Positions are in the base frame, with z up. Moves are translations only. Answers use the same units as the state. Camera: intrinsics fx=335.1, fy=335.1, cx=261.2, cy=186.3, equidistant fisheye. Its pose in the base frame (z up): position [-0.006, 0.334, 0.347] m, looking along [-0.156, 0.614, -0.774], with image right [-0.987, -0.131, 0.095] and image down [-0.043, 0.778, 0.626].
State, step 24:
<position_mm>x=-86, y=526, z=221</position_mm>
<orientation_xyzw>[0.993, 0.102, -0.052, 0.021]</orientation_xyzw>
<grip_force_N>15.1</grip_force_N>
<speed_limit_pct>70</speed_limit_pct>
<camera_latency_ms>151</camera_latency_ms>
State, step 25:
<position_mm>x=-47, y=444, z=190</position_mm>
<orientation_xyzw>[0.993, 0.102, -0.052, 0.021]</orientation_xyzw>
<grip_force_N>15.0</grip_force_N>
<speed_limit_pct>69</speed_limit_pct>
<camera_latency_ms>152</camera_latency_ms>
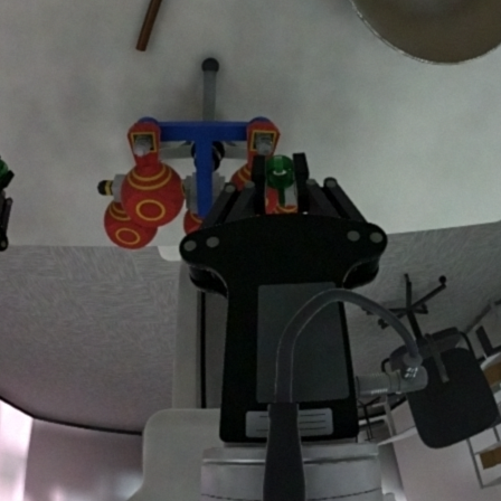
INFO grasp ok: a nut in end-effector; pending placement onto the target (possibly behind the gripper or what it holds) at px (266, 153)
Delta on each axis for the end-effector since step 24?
x=39, y=-82, z=-31

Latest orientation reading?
[0.993, 0.102, -0.052, 0.021]

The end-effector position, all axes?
x=-47, y=444, z=190
